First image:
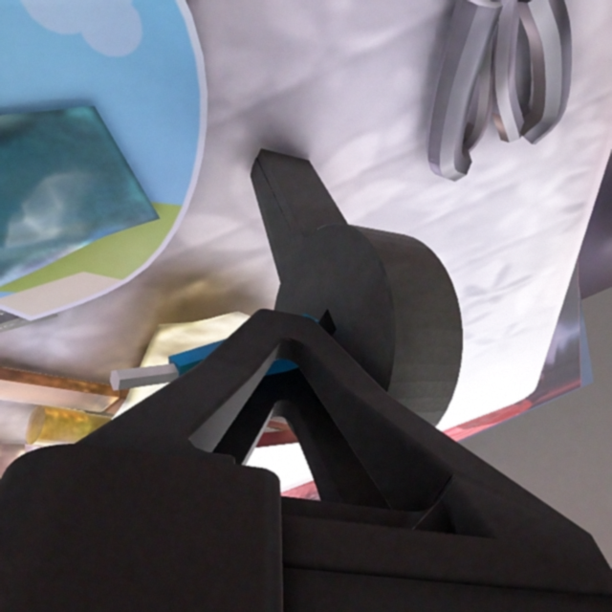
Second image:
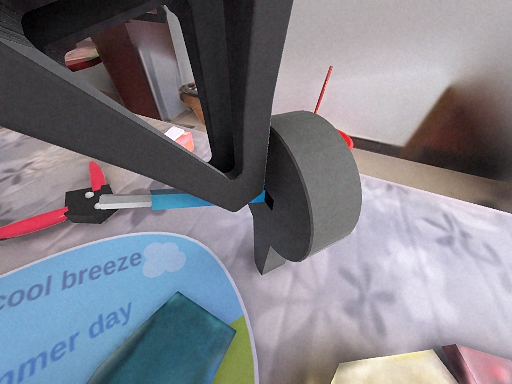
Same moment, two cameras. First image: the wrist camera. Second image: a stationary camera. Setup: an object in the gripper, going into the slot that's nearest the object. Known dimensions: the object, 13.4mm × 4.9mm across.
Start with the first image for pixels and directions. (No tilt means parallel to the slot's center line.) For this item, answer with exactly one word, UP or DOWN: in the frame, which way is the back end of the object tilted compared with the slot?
DOWN
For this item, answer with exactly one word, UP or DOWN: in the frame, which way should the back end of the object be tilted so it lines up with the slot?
UP
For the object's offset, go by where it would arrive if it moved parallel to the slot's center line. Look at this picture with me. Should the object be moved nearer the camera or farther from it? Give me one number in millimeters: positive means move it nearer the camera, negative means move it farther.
-1.9 mm
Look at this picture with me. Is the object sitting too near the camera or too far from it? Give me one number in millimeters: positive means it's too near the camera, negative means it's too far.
+1.9 mm
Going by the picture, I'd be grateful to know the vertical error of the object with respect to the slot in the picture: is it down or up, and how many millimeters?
Down, 0.7 mm
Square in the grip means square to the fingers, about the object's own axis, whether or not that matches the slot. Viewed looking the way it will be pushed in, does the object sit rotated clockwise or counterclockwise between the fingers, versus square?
counterclockwise
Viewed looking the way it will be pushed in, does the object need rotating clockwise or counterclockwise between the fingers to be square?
clockwise
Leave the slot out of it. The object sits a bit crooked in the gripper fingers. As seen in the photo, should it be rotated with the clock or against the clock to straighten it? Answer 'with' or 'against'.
with
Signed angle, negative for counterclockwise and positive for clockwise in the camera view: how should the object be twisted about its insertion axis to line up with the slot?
26.5°
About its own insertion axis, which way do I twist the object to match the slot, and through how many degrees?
Clockwise, through 26.5 degrees.
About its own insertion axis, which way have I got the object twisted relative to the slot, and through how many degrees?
Counterclockwise, through 26.5 degrees.
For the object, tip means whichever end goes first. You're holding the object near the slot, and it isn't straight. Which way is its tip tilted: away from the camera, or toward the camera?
away
